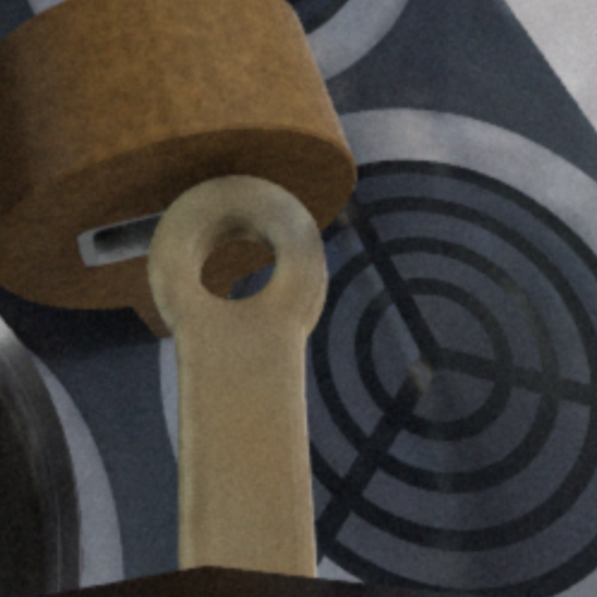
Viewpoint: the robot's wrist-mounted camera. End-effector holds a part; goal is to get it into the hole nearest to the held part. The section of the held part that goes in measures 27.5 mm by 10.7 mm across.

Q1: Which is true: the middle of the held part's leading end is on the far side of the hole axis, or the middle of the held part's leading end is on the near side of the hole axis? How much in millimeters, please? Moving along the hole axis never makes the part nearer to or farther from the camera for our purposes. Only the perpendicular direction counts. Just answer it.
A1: Near side, 20.2 mm
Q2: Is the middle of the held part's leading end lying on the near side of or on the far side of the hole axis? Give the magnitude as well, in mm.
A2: Near side, 20.2 mm
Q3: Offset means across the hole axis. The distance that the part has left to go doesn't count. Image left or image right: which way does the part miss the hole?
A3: Image right
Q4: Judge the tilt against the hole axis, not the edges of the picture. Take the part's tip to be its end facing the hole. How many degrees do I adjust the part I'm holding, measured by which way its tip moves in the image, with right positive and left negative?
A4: -14.1°
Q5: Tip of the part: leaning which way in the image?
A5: Right
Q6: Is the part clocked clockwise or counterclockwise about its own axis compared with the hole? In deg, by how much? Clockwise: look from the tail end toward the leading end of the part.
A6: Counterclockwise, 6.8 degrees
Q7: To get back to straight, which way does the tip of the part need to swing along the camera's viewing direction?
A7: Toward the camera
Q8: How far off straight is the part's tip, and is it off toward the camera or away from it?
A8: 2.6°, away from the camera
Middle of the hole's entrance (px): (177, 228)
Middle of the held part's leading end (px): (235, 185)
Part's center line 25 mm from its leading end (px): (240, 342)
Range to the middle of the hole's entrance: 20.5 cm
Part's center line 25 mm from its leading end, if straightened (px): (281, 339)
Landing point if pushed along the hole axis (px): (228, 161)
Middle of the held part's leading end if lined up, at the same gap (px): (182, 251)
